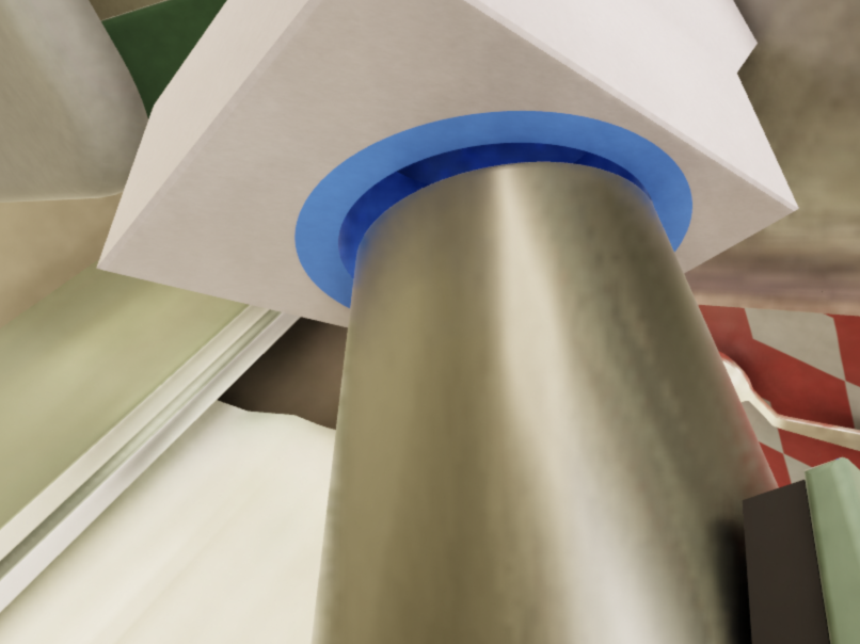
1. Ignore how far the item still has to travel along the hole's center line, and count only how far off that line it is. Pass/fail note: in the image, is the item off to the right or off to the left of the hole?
Off to the right
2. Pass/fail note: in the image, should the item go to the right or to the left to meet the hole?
To the left
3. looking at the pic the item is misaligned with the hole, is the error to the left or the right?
to the right
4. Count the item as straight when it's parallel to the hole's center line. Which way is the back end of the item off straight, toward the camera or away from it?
Away from the camera, by 2°.
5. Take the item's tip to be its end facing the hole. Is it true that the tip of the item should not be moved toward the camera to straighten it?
Yes
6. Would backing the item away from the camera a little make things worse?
No
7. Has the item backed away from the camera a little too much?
No
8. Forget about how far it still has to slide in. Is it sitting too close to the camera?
Yes
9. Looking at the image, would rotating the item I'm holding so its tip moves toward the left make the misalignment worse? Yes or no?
Yes
